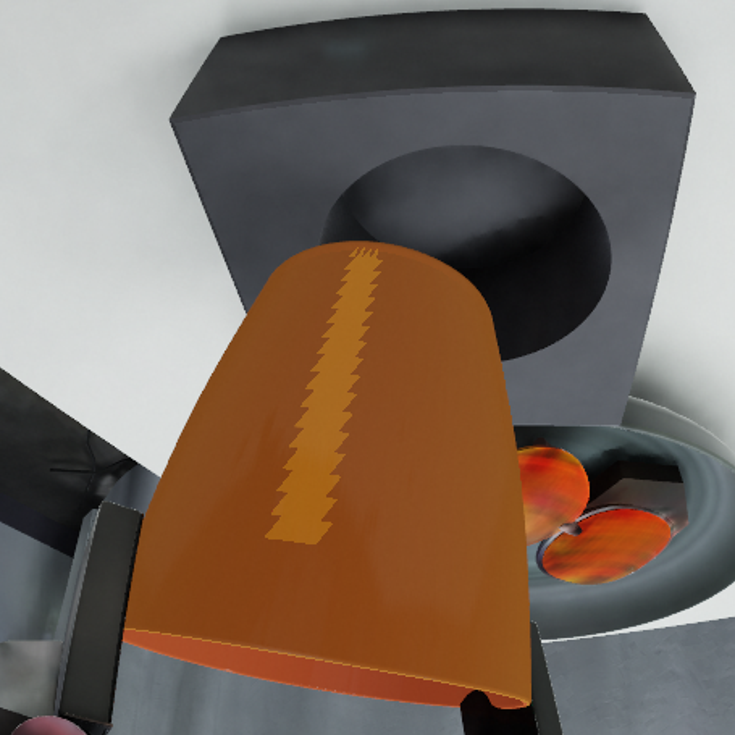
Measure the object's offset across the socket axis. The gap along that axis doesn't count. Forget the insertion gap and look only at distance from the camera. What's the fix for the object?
Move it toward the camera.
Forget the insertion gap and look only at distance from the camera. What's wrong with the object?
Too far from the camera.
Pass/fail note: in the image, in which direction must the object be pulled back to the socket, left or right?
Right
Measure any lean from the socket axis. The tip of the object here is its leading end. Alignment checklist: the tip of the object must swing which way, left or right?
left
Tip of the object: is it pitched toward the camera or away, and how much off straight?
Toward, 8°
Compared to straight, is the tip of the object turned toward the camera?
Yes
